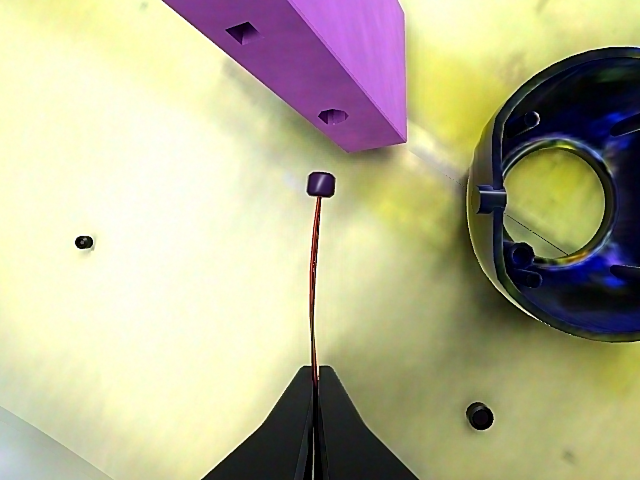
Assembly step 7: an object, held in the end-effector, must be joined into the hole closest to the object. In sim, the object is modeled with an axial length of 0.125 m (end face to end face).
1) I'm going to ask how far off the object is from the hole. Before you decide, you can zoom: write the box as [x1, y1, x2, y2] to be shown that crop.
[190, 60, 420, 290]
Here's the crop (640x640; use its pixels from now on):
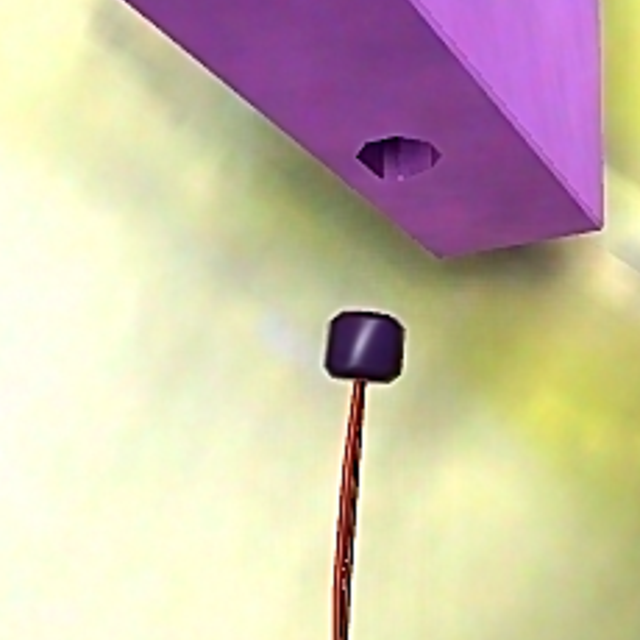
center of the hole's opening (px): [401, 158]
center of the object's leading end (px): [365, 315]
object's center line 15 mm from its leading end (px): [352, 501]
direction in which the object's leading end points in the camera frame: [0.07, -1.00, 0.00]
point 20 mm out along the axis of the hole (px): [398, 392]
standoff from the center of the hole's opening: 13.9 mm
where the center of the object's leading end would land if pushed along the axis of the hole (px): [368, 153]
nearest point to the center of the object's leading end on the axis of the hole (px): [399, 318]

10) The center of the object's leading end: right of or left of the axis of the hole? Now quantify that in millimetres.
2.7 mm left

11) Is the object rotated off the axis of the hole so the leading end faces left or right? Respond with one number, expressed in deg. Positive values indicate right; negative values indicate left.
+3

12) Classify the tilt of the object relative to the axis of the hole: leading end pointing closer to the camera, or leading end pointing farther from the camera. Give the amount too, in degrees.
10° closer
